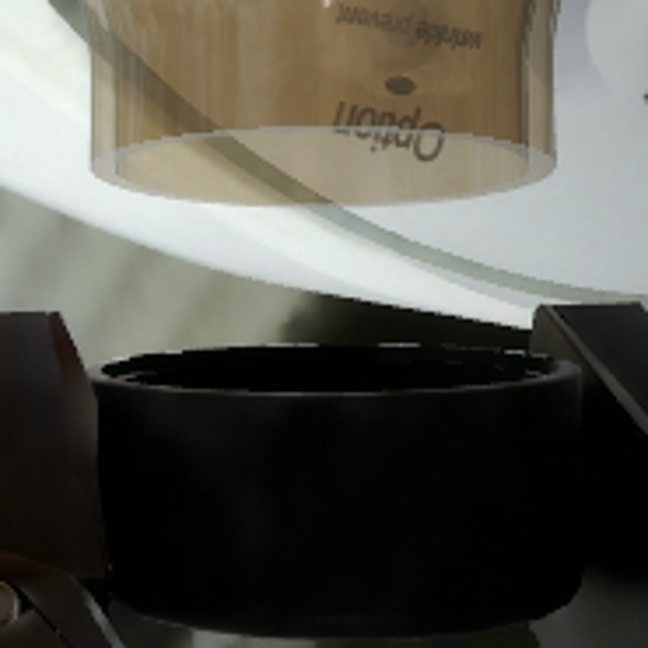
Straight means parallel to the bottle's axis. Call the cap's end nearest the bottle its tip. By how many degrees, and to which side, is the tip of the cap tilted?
2° to the left
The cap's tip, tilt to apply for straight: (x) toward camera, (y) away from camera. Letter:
y
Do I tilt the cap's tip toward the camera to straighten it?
No.
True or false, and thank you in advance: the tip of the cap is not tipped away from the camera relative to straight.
True
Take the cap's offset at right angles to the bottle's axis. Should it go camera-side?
Yes.
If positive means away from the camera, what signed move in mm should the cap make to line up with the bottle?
-10.9 mm
